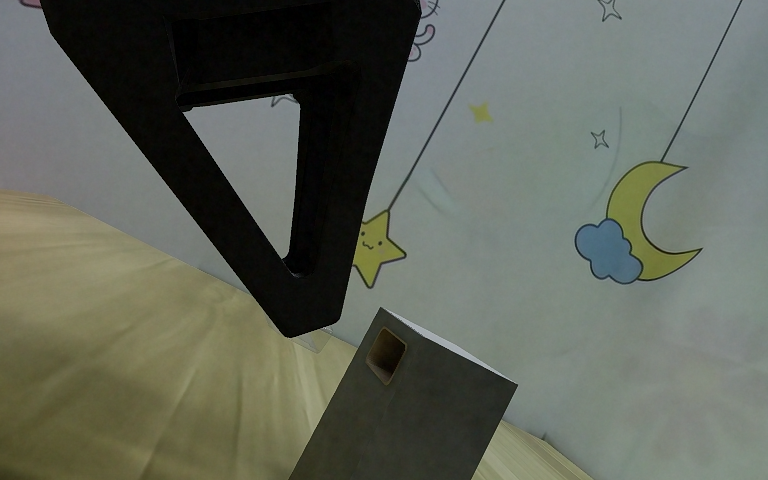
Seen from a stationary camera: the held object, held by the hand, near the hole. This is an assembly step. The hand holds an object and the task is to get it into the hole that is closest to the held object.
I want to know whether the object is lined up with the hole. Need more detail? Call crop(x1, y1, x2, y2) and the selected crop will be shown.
crop(290, 270, 460, 440)
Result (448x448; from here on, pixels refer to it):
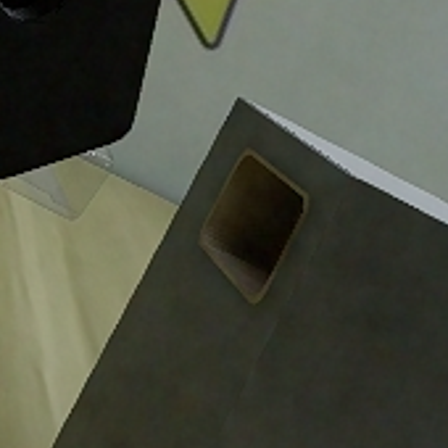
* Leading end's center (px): (77, 158)
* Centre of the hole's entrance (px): (250, 220)
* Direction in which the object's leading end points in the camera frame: [0.75, 0.51, 0.42]
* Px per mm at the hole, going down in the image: 9.4
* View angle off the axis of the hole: 65.4°
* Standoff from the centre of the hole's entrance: 21.0 mm
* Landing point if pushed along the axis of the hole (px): (246, 238)
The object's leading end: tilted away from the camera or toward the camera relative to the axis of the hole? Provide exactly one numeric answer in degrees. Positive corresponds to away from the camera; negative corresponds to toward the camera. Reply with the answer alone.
7.3
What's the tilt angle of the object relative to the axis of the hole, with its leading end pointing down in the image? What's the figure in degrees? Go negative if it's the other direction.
2.3
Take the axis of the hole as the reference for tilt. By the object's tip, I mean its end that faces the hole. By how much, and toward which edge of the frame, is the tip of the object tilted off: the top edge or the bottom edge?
2.3° toward the bottom edge
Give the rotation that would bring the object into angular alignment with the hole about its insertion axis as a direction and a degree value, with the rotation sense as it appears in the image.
anticlockwise 7.8 deg
